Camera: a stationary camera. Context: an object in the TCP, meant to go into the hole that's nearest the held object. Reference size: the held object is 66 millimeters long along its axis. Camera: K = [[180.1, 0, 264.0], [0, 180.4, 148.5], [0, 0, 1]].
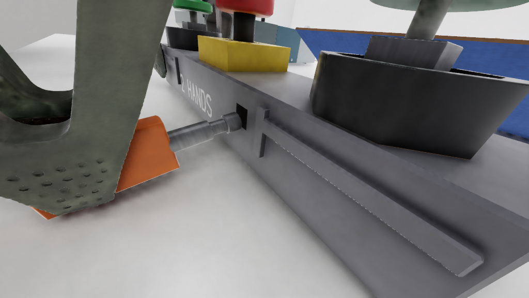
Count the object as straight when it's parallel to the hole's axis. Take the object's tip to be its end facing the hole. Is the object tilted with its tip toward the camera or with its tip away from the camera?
It's tilted 2.5° with its tip toward the camera.
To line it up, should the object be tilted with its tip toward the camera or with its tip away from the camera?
Tilt it 2.5° with its tip away from the camera.
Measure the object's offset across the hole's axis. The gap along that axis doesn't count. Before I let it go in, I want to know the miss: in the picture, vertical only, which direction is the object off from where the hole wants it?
Down
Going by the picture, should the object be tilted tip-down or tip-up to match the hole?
tip-down
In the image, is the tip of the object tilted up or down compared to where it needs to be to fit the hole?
up
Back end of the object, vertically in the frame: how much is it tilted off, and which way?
7.4°, down
